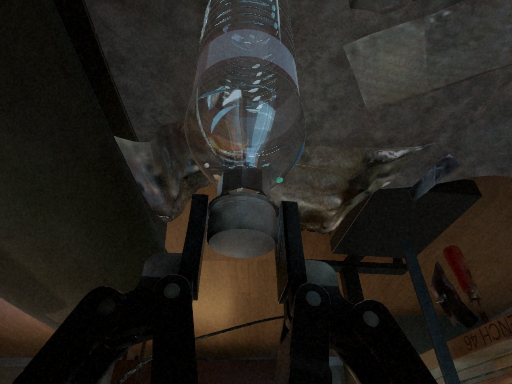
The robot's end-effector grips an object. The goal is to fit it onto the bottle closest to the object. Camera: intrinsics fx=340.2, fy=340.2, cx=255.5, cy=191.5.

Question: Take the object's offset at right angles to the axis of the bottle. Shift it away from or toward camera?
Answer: Away
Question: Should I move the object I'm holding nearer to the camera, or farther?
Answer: I should move it farther.
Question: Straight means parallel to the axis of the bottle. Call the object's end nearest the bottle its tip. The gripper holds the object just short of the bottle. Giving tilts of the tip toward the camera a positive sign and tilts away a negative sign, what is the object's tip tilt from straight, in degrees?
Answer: +4.0°
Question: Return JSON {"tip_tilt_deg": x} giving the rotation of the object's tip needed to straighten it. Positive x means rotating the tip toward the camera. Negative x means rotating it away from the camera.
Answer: {"tip_tilt_deg": -4.0}
